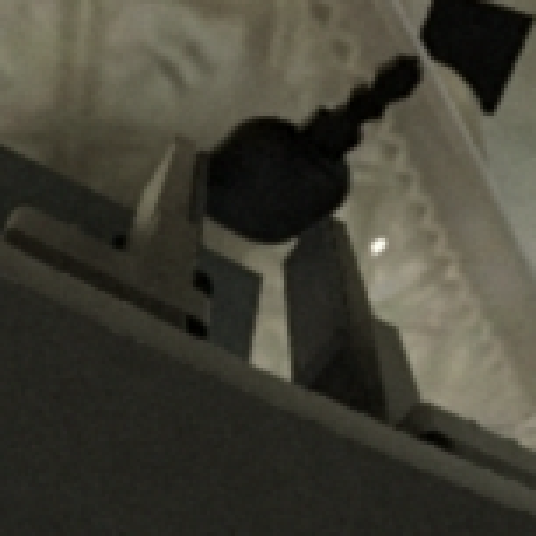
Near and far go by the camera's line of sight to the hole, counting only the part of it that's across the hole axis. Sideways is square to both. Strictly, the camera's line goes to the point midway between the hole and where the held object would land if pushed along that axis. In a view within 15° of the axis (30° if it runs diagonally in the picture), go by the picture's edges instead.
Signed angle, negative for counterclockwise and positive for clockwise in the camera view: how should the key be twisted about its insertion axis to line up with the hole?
-7.0°
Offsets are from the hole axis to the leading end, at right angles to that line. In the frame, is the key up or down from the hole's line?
It's up from the line in the frame.
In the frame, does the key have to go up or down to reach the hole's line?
It has to go down in the frame.
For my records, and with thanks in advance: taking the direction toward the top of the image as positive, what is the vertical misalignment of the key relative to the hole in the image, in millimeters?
+2.4 mm
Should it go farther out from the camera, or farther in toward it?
Farther in toward the camera, 7.7 mm.
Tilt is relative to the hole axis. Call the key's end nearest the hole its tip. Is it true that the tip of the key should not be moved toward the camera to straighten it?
No
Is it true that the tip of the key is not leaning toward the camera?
Yes
